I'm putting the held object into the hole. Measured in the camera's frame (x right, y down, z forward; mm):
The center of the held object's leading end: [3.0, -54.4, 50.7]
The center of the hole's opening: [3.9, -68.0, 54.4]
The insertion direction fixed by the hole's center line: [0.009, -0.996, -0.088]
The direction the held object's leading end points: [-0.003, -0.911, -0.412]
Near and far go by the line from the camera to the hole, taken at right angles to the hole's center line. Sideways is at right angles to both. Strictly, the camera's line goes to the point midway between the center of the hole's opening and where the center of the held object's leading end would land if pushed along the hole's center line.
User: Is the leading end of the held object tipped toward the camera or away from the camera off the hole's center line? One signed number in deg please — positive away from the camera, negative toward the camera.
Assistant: -19
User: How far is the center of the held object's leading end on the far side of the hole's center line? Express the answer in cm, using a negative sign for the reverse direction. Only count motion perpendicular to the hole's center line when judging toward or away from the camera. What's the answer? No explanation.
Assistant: -0.5
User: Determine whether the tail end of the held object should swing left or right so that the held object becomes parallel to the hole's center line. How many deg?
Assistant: 0°
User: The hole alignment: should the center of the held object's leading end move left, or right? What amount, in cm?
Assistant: Right, 0.1 cm
